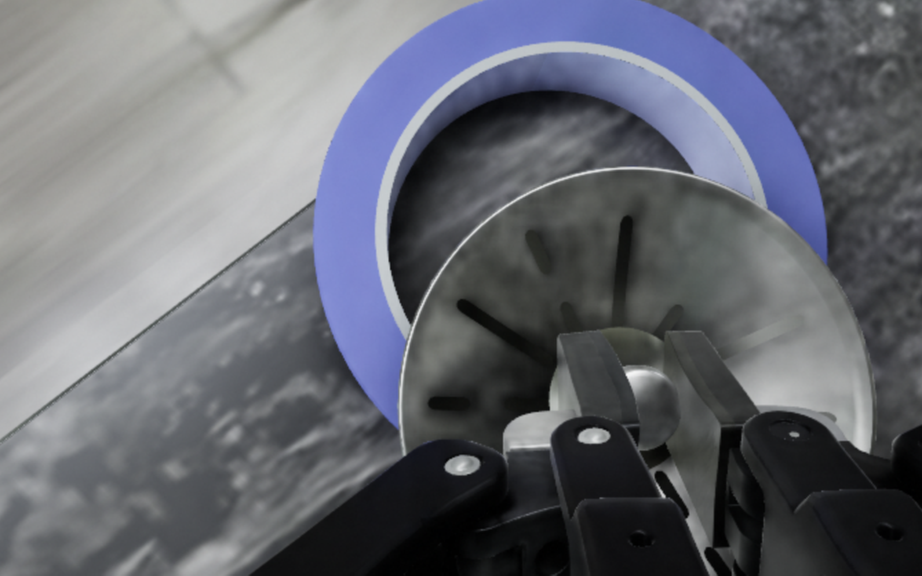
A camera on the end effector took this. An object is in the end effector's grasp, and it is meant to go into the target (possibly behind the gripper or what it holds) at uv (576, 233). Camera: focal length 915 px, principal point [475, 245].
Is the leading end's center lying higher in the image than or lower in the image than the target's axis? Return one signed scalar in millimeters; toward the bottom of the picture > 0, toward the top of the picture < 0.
+33.0
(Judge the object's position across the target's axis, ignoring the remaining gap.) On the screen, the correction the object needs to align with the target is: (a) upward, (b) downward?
(a) upward
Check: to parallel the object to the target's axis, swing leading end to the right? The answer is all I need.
No
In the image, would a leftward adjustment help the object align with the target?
Yes
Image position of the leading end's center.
[620, 399]
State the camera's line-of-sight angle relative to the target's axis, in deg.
15
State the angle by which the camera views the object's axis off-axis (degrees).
12
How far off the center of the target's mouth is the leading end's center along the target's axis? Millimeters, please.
3.1 mm
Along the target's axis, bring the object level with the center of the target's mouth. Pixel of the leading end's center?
[616, 399]
